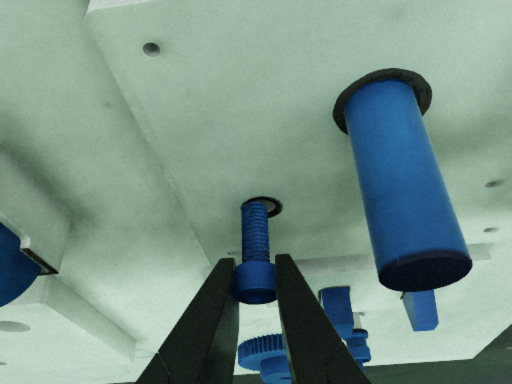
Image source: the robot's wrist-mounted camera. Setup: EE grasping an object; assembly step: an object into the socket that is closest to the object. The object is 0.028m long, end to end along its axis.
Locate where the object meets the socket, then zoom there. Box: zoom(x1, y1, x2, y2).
zoom(180, 170, 310, 300)
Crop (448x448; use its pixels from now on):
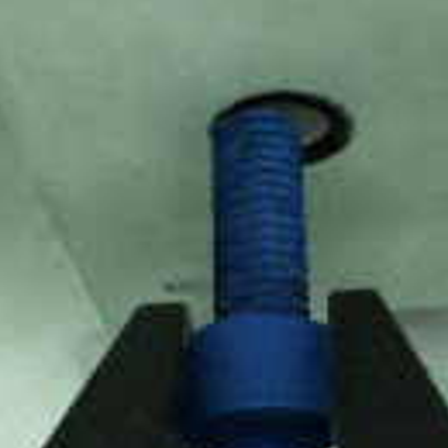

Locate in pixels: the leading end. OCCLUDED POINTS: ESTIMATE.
(256, 133)

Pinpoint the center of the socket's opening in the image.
(281, 131)

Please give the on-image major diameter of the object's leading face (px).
90

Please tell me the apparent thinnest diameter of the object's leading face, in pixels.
48

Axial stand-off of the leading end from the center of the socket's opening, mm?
1.2 mm

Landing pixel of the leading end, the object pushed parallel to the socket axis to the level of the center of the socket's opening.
(255, 122)

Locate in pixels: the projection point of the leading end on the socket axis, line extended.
(282, 143)

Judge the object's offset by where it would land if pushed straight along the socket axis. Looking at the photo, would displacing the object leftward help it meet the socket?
No

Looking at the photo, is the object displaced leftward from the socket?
Yes

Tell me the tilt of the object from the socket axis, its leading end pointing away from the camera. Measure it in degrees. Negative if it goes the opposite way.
0

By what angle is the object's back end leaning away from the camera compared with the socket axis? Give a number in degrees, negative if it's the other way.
0

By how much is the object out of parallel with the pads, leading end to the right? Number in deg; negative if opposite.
0

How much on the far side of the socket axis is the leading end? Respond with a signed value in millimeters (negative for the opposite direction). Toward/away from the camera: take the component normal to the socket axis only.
-1.8

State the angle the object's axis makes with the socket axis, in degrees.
0
